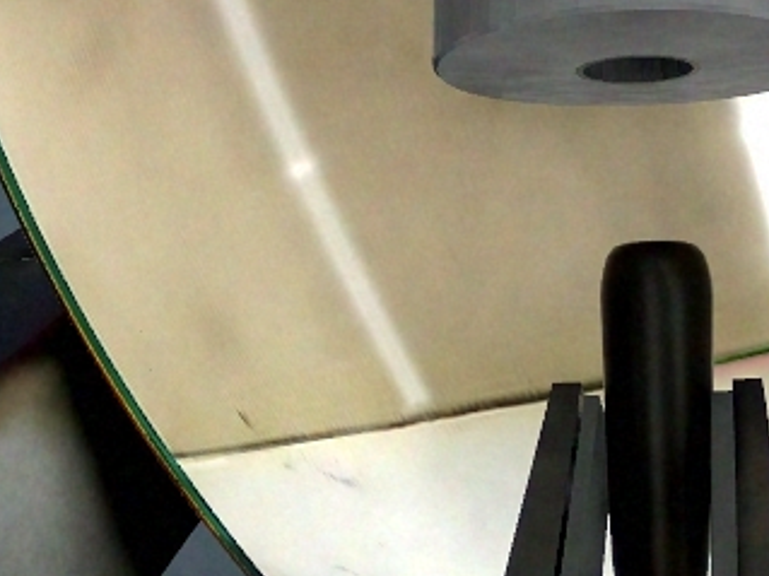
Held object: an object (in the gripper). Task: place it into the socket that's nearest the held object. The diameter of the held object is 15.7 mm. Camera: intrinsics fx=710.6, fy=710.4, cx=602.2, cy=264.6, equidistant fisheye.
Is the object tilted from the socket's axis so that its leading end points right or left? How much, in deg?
0°

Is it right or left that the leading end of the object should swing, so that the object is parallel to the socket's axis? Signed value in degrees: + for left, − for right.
0

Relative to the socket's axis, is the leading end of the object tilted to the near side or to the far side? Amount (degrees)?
5° to the far side

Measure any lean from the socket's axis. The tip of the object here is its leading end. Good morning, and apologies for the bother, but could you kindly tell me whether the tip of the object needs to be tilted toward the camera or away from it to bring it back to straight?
Toward

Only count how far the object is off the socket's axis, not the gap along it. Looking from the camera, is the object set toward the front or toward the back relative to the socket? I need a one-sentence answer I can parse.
It is set toward the front.

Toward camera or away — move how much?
5.3 mm away from the camera.

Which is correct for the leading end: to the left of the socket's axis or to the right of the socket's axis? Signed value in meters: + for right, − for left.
0.0015

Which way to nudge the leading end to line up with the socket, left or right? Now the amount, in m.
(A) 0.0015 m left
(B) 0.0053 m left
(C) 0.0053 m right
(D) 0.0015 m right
A
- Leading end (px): (655, 242)
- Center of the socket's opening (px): (638, 70)
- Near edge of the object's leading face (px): (655, 239)
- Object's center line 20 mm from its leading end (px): (658, 386)
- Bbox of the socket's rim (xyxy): [582, 57, 694, 82]
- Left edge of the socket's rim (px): (582, 73)
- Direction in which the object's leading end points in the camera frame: [-0.02, -1.00, 0.04]
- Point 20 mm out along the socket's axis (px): (643, 203)
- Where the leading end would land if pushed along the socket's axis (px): (648, 61)
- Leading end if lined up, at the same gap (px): (644, 242)
